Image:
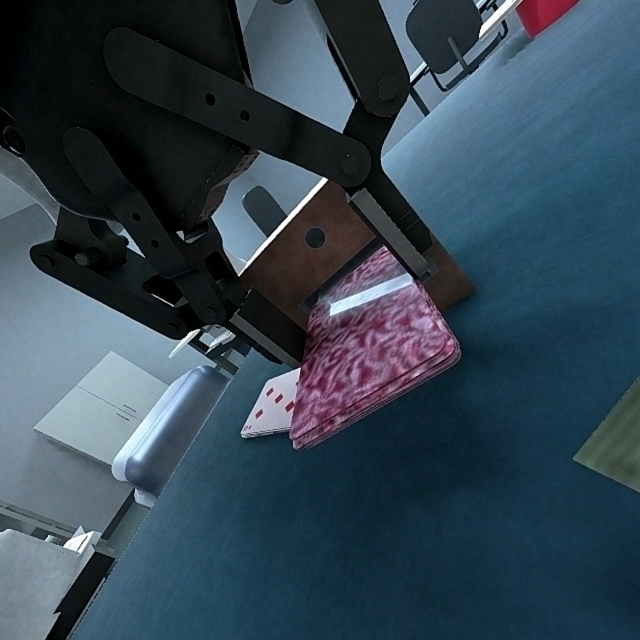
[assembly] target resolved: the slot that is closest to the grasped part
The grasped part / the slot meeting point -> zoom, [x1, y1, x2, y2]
[260, 160, 550, 450]
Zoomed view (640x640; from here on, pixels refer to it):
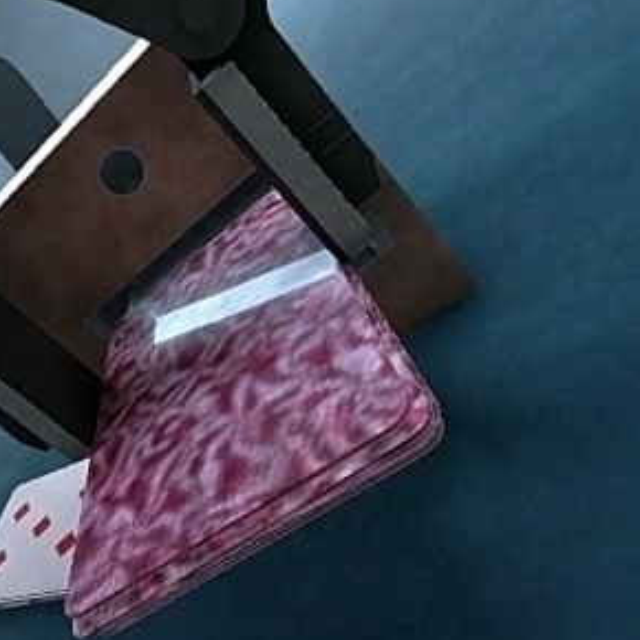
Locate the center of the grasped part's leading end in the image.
(202, 263)
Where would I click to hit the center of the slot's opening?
(197, 248)
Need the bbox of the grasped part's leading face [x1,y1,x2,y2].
[114, 175, 302, 338]
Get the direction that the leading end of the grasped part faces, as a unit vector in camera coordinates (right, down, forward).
[0.05, -0.52, 0.85]
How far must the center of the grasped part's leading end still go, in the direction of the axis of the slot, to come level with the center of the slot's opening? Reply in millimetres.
2.9 mm
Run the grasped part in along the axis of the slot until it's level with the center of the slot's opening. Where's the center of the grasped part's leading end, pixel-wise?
(202, 258)
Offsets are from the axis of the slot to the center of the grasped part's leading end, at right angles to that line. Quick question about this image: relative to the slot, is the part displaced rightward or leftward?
It's displaced rightward.
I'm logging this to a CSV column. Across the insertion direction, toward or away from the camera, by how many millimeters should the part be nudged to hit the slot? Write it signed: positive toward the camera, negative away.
2.6
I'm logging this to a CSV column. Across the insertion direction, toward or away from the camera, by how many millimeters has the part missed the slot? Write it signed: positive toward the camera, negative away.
-2.6
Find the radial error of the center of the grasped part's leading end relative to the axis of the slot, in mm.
2.8
